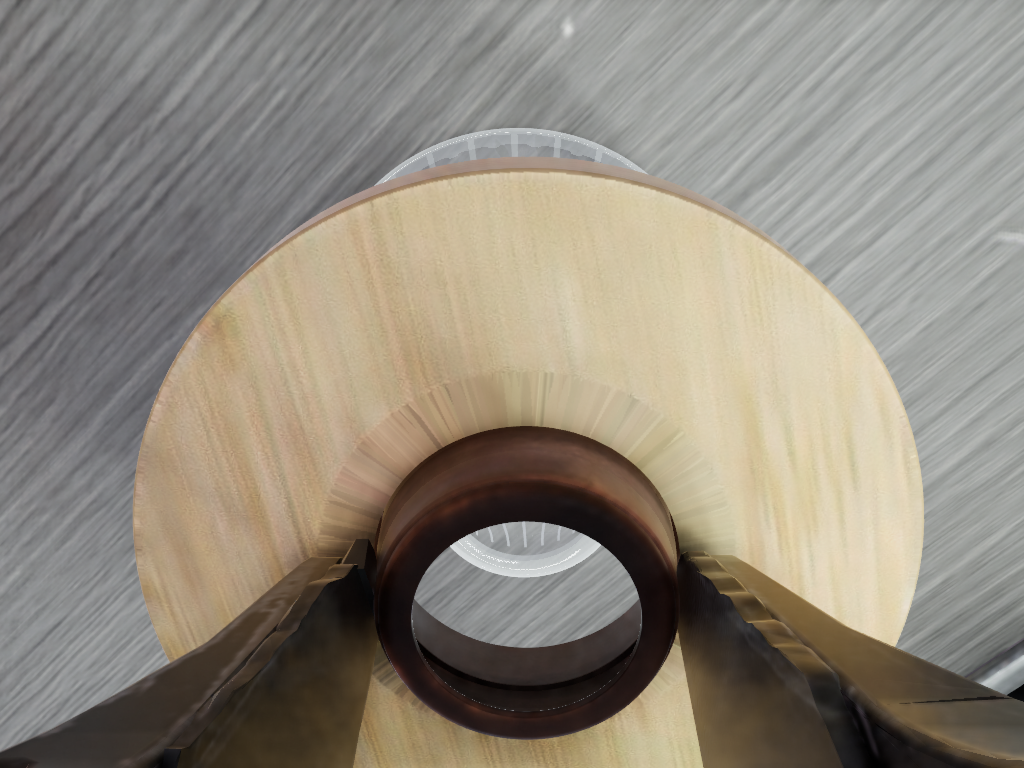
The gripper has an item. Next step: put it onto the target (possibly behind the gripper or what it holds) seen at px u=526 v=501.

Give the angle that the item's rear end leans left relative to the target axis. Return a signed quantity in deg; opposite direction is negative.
1
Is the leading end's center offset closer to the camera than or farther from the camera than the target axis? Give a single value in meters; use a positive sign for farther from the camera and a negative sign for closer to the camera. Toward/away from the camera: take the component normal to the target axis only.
-0.0003
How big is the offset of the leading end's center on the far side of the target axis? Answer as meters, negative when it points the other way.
-0.0003
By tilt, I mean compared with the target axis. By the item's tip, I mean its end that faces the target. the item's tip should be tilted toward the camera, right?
yes
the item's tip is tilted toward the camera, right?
no
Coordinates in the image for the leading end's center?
x=526, y=527
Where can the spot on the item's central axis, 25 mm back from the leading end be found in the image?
x=526, y=614
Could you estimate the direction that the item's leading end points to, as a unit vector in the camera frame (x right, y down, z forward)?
[0.01, -0.36, 0.93]
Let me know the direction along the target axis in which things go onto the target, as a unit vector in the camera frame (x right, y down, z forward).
[-0.01, -0.43, 0.90]
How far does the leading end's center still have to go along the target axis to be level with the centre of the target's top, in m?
0.0085 m
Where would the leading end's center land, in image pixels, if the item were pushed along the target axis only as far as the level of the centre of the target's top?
x=524, y=499
